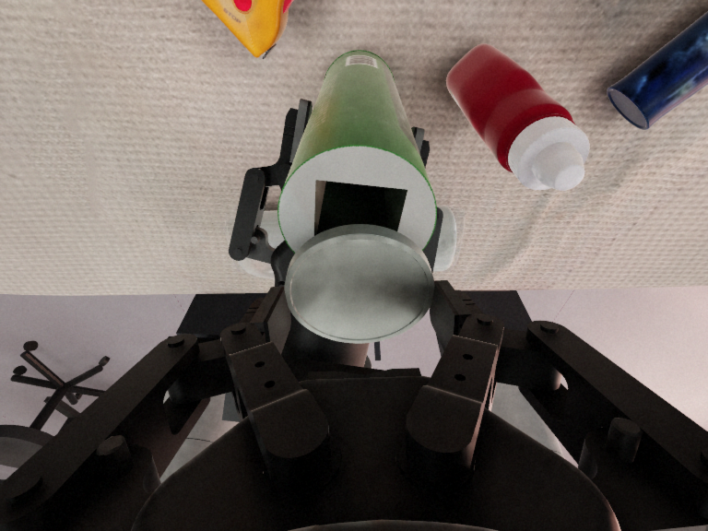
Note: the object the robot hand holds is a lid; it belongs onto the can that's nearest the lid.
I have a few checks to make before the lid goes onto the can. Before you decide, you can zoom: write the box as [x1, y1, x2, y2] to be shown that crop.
[130, 70, 500, 440]
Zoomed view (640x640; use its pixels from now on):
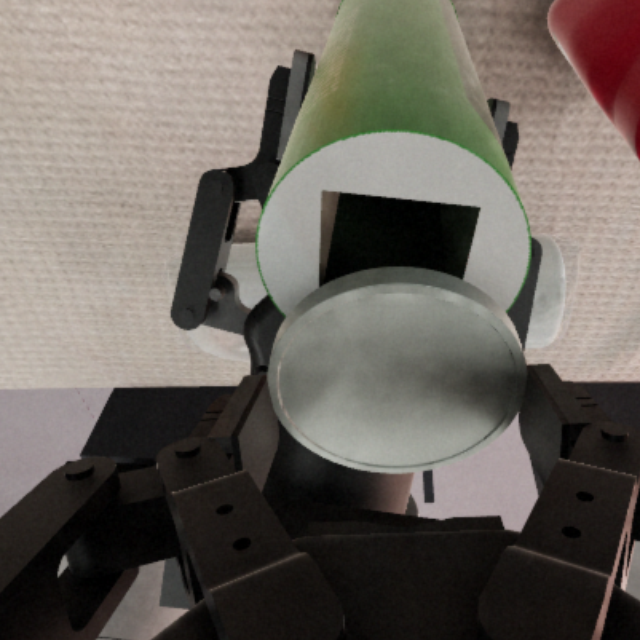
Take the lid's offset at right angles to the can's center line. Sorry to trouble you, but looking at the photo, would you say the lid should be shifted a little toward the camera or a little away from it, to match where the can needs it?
toward
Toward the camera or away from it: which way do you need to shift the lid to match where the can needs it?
Toward
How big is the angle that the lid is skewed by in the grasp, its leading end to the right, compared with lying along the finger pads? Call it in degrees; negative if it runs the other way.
+0.8
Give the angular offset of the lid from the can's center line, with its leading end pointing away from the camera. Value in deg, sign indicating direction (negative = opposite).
+3.5
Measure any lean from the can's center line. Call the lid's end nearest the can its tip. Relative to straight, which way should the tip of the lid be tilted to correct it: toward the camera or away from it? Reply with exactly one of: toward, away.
toward
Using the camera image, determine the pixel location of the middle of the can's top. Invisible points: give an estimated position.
(392, 266)
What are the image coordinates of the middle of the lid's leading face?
(396, 372)
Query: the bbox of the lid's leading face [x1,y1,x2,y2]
[272, 265, 521, 453]
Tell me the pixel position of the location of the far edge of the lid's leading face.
(397, 453)
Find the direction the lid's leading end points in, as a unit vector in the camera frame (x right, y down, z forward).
[0.00, -0.63, 0.78]
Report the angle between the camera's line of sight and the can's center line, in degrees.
34.8
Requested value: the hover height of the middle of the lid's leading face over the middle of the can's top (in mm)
2.9
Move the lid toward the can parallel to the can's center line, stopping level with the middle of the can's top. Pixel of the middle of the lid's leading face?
(396, 365)
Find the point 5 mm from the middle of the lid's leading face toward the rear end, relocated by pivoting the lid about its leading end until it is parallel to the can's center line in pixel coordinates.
(396, 385)
